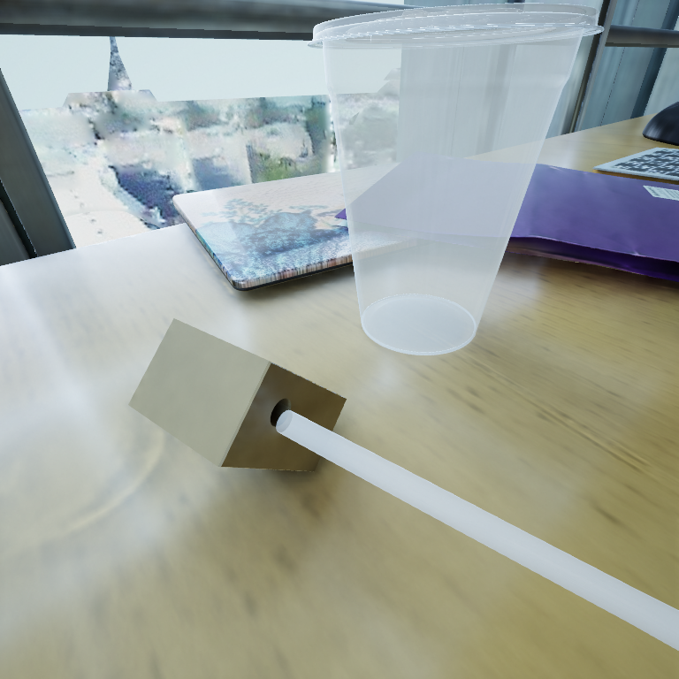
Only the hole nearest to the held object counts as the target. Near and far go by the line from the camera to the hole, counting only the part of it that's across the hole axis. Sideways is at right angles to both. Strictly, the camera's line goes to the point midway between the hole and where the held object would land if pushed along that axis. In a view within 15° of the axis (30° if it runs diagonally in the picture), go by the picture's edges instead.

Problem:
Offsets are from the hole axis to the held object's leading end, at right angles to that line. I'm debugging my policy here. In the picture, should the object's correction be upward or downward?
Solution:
Upward
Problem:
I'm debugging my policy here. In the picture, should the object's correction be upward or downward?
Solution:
Upward
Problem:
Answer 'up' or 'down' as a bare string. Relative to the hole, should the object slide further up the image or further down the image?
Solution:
up
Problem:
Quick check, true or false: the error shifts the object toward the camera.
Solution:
False
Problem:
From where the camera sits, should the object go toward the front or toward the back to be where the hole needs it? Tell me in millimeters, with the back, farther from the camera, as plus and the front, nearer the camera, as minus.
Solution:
-2.8 mm
